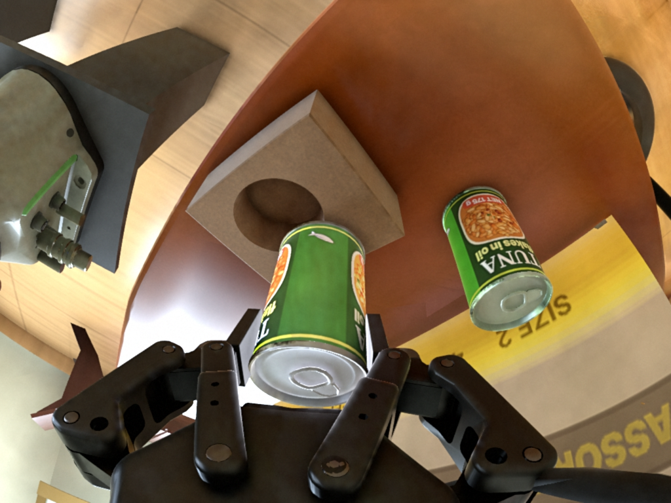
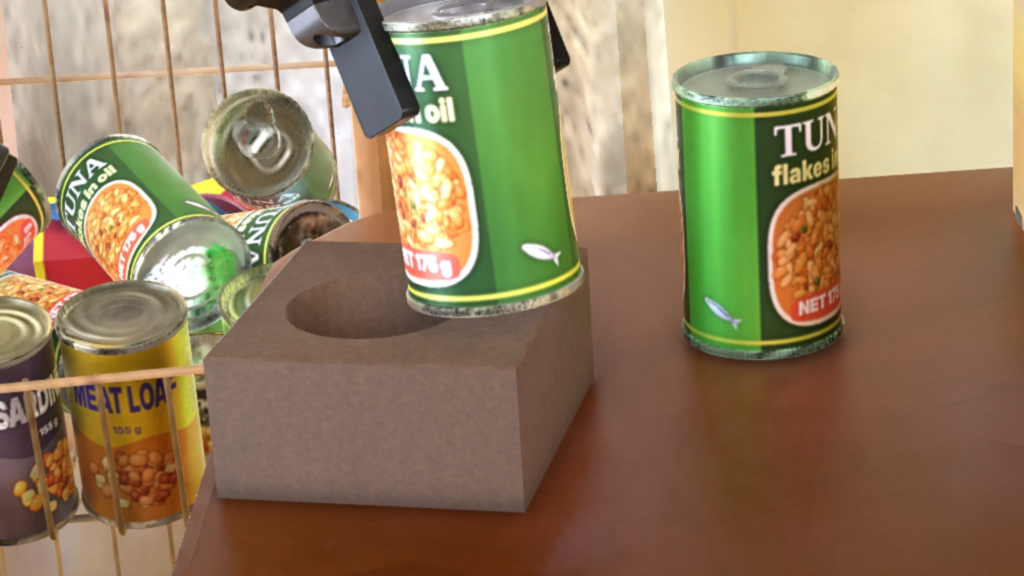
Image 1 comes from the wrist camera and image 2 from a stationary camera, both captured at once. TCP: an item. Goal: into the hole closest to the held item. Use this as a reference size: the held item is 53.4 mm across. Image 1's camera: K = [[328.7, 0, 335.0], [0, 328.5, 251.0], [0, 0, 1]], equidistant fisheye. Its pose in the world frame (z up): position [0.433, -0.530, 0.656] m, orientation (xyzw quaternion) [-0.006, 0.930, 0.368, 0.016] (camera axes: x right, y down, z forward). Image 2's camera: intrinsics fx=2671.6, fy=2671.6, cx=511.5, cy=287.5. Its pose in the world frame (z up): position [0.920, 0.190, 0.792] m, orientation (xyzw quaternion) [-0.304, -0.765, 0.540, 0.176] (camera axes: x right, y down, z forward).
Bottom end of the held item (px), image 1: (322, 256)
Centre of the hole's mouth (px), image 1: (277, 218)
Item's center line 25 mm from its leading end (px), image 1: (318, 283)
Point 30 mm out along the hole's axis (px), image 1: (268, 253)
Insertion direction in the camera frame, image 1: [0.03, -0.68, 0.73]
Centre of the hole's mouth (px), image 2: (375, 304)
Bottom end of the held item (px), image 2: (496, 289)
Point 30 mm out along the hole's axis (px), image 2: (367, 210)
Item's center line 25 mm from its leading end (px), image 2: (484, 209)
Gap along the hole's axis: 4.0 mm
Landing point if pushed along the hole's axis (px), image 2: (496, 302)
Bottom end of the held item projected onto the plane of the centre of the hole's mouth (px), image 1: (322, 252)
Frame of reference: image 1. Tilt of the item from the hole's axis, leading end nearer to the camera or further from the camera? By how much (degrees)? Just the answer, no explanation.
6° further
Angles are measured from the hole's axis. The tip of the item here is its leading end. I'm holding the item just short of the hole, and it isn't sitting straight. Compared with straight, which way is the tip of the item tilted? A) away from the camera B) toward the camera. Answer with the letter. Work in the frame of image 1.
A
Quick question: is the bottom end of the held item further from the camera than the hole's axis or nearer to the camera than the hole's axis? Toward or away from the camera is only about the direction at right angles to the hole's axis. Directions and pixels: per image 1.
Further
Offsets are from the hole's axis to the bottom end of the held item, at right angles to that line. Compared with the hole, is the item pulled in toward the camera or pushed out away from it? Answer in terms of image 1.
Pushed out
